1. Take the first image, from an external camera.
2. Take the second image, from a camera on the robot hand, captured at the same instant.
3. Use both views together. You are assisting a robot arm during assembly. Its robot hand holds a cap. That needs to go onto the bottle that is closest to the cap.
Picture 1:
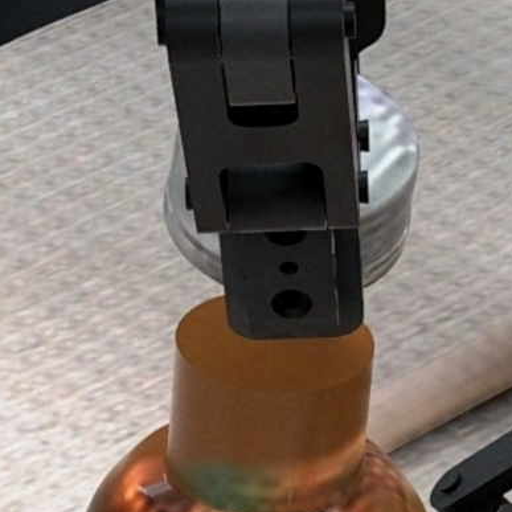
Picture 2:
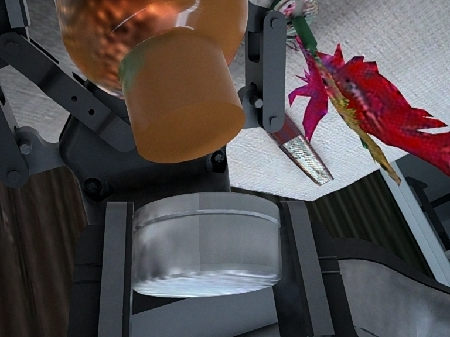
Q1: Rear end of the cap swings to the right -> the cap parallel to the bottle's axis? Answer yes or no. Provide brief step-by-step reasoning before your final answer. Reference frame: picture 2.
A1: Leading end at x=205, y=217
10 mm back along its center line: x=207, y=252
If it were straight, that would be at x=217, y=250
The difference has a component of 9.4 px to the left
At about 3.71 px/mm, that's 9.4 / 3.71 = 2.5 mm
Its rear end leans asin(2.5 / 10) = 14° that way, so its leading end points to the right
Answer: Yes

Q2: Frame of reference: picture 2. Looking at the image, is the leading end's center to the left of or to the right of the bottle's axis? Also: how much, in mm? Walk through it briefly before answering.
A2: Leading end at x=205, y=217, bottle at x=192, y=134
Gap along the axis ≈ 26.1 mm
Pushed straight on, it lands at x=179, y=138
Its miss has a component of 13.3 px to the left
Scale that way ≈ 3.33 px/mm
Offset = 13.3 / 3.33 = 4.0 mm
Answer: 4.0 mm left

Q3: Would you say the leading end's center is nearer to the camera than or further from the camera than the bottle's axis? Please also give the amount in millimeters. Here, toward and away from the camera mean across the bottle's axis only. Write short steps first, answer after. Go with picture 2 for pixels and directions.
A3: Picture 2: leading end at x=205, y=217, bottle at x=192, y=134
Picture 1: leading end at x=285, y=217, bottle at x=275, y=340
Let g be the gap along the axis, d the offset away from picture 2's camera, and s the offset to the right in picture 2
s ≈ -4.0 mm
In picture 2 it looks 22.8 mm out along the axis: 0.89 g + 0.46 d + 0.01 s = 22.8
In picture 1 it looks 0.4 mm across the axis (right is positive): 0.96 d - 0.28 s = 0.4
Solving: g = 26.1 mm, d = -0.8 mm
Answer: 0.8 mm nearer
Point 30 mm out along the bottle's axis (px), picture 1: x=285, y=184
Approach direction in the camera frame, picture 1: [-0.06, 0.86, 0.50]
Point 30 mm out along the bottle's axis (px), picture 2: x=224, y=225
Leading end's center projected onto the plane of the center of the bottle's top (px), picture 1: x=276, y=352

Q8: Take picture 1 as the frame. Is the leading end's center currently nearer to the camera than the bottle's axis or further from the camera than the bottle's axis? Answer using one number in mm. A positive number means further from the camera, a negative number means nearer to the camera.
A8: -4.0

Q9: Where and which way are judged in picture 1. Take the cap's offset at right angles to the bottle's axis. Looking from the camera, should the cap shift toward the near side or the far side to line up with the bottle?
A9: Far side

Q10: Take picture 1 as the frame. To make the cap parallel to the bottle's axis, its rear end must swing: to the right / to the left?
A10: Left

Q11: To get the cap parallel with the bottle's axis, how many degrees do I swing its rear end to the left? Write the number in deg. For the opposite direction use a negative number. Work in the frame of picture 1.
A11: 4

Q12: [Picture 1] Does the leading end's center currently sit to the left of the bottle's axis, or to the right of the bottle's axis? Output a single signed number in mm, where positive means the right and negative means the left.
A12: 0.4
